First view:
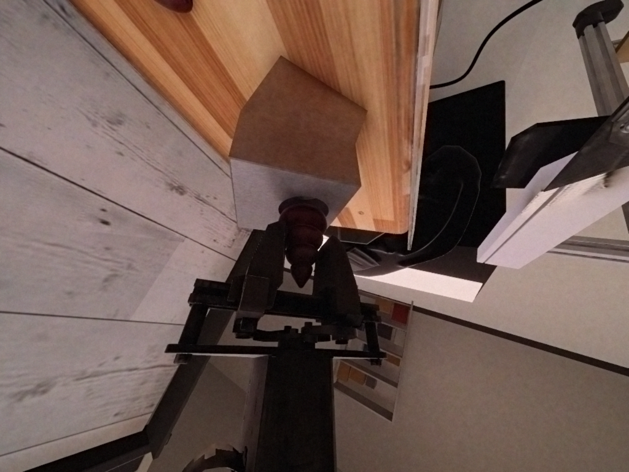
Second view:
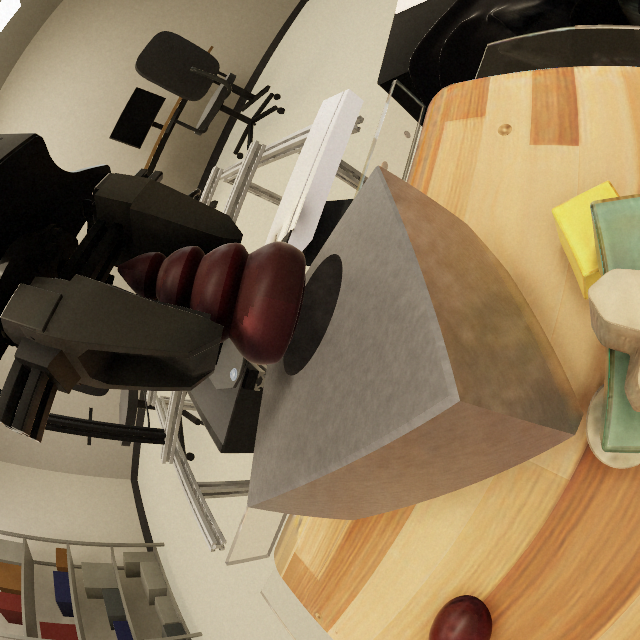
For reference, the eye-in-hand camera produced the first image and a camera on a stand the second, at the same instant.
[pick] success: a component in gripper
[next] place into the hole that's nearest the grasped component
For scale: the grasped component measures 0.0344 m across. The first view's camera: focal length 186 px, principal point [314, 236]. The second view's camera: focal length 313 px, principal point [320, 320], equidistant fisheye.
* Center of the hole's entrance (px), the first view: [303, 211]
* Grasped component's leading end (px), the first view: [303, 216]
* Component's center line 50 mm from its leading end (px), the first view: [301, 283]
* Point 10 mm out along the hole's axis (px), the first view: [303, 223]
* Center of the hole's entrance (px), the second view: [309, 313]
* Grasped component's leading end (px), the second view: [294, 308]
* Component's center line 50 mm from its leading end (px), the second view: [125, 269]
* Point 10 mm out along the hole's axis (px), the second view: [277, 300]
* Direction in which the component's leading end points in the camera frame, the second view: [0.95, 0.22, 0.24]
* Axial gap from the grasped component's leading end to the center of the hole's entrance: 4.6 mm
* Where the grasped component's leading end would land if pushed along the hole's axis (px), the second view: [309, 314]
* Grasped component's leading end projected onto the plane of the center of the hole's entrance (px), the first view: [303, 211]
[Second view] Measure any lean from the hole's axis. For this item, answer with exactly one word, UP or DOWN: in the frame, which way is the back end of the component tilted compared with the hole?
DOWN
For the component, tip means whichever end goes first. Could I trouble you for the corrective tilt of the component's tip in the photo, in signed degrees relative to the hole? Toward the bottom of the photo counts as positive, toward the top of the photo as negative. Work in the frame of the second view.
+8°
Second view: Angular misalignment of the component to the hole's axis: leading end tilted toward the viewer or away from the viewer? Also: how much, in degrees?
Toward, 4°
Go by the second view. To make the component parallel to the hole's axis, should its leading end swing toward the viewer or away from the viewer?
Away
